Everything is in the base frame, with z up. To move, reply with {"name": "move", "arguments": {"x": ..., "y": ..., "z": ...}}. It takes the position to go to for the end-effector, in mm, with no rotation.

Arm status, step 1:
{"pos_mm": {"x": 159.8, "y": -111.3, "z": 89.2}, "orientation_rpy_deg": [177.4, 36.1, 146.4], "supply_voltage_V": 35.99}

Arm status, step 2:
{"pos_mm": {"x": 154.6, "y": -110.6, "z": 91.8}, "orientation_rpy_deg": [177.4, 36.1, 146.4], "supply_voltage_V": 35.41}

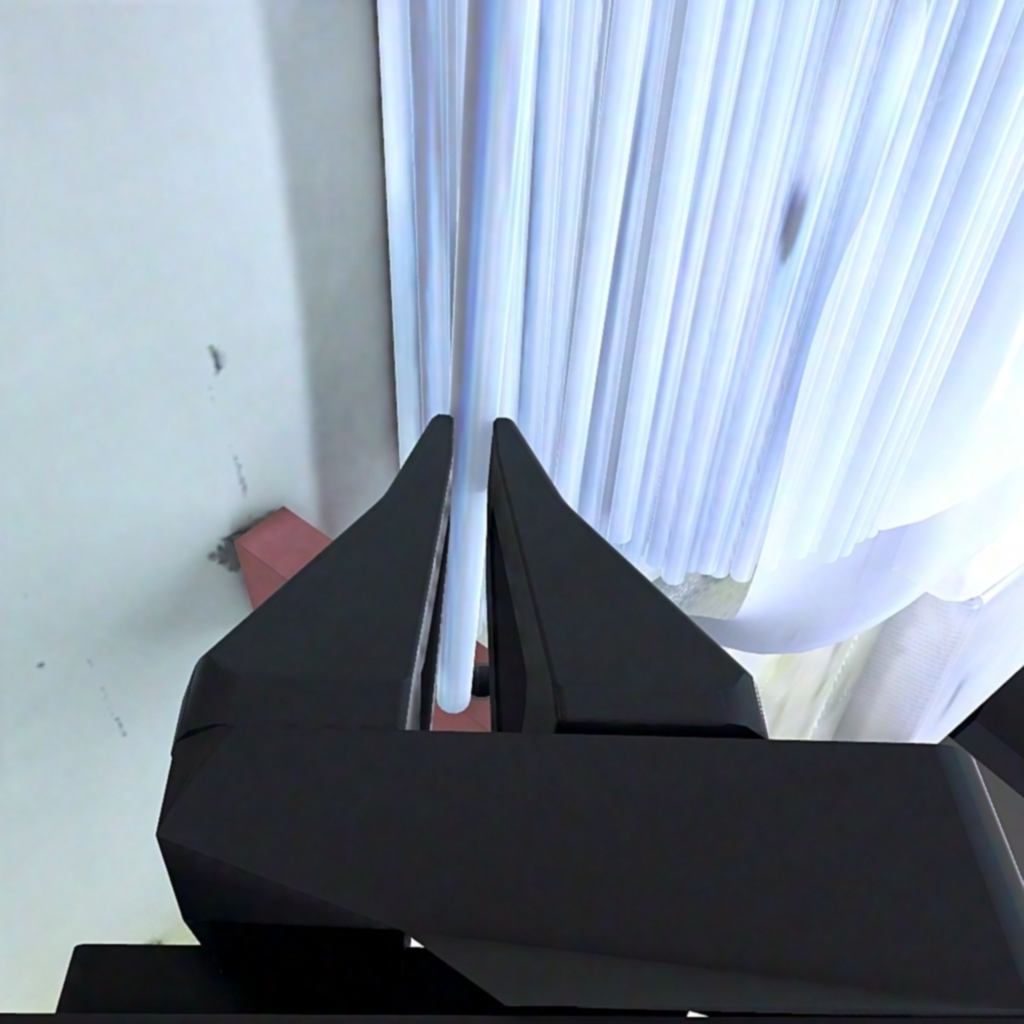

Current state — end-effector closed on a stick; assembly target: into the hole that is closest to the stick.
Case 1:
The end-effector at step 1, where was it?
{"x": 159.8, "y": -111.3, "z": 89.2}
